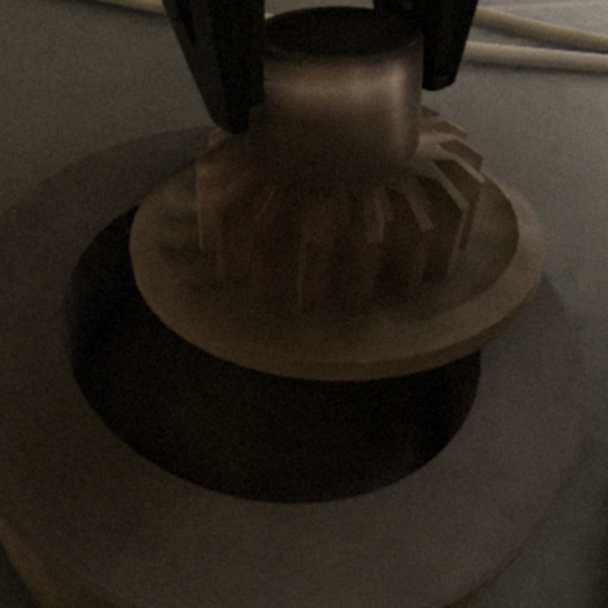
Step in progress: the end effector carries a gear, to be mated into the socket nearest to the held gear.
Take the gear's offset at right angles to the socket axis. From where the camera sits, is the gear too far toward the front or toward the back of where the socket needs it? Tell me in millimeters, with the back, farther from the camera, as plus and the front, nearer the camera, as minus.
+12.3 mm
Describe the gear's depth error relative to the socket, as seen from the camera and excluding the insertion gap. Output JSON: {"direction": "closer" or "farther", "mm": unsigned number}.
{"direction": "farther", "mm": 12.3}
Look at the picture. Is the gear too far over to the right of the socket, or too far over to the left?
right
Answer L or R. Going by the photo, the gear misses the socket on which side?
R
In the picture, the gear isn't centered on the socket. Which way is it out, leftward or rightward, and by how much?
Rightward, 9.3 mm
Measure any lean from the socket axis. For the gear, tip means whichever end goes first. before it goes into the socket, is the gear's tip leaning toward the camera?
yes
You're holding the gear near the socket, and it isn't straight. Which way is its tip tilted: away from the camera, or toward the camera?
toward
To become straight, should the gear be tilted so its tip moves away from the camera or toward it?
It should be tilted so its tip moves away from the camera.
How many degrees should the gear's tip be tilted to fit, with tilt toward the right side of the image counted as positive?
-10.3°
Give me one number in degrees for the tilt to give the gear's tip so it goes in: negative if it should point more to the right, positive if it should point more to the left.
+10.3°
